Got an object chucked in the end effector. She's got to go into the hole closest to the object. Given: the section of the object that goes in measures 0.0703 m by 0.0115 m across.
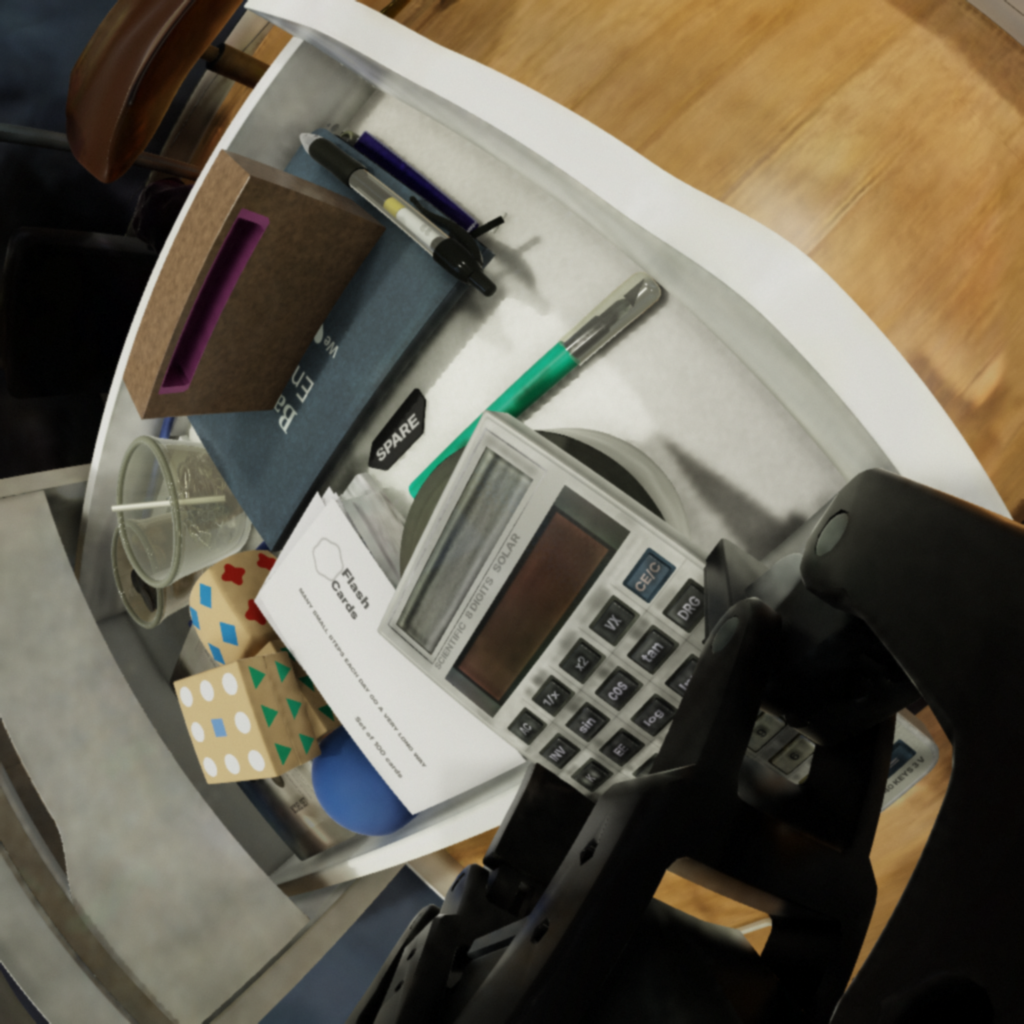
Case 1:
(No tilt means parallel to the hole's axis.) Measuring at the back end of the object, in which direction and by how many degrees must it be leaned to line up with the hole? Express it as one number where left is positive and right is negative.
+9.3°
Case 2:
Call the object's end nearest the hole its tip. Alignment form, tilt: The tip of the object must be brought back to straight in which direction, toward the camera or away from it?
The tip must be brought back 8.6° toward the camera.
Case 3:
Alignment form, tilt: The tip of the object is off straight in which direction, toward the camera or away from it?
The tip is off straight by 8.6° away from the camera.
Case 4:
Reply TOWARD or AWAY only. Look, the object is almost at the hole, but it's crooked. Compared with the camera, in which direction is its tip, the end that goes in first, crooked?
AWAY
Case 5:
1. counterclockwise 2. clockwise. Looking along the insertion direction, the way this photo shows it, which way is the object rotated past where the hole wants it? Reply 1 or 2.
1
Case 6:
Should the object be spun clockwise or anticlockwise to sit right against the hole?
clockwise
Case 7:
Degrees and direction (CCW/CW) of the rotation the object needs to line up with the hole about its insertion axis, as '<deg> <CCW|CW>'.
1.8 CW
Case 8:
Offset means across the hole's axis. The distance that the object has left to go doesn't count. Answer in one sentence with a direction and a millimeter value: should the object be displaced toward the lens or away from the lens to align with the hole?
It should be displaced 4.8 mm away from the lens.
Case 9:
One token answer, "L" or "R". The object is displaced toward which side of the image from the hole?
R
